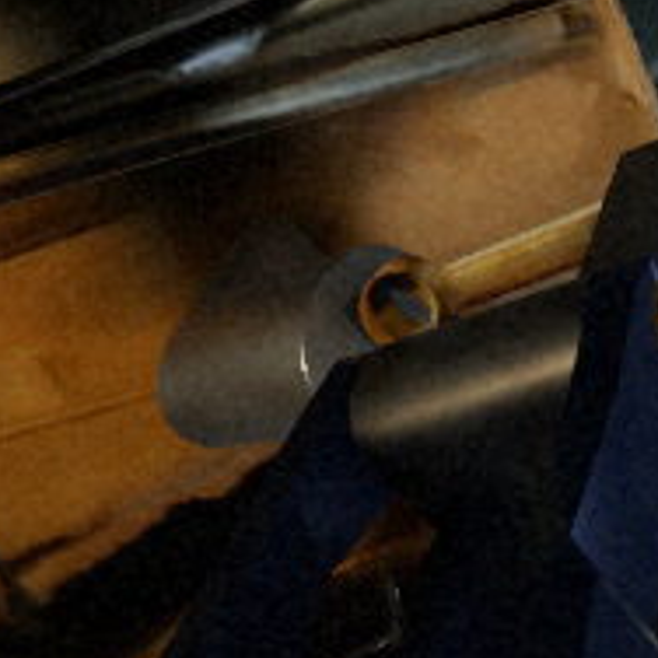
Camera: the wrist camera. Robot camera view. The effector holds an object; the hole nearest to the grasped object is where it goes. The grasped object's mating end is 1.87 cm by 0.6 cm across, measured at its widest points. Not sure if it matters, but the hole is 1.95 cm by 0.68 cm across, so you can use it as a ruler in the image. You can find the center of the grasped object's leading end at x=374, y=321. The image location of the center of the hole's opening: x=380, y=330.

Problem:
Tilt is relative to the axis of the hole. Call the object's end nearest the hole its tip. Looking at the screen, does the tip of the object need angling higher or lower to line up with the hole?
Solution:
Higher
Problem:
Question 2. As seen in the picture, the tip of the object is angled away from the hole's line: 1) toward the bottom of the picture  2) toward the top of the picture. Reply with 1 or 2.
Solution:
1
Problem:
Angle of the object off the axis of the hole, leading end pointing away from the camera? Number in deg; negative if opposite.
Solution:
-9
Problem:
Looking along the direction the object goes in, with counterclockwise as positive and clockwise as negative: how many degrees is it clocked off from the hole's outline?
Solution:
-9°
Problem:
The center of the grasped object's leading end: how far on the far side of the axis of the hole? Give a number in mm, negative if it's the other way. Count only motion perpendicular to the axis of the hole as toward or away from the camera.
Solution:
-6
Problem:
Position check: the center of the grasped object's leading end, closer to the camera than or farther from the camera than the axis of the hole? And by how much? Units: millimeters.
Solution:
closer, 6 mm
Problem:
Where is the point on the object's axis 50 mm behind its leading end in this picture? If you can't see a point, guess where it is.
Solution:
x=582, y=237
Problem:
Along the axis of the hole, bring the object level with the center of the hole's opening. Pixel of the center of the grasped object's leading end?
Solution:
x=354, y=325
